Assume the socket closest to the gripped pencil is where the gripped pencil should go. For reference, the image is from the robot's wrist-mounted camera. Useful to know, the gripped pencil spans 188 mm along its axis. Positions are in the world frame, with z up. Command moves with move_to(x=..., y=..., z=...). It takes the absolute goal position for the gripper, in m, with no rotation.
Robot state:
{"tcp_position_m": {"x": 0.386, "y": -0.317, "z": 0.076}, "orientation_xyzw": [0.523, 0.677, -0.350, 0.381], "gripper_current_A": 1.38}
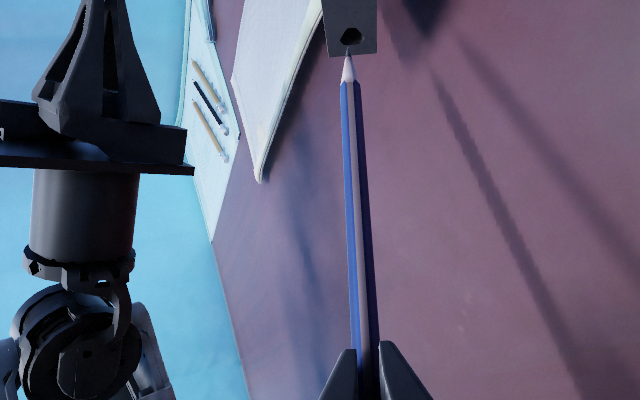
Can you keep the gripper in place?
move_to(x=0.386, y=-0.317, z=0.076)
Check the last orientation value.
[0.523, 0.677, -0.350, 0.381]
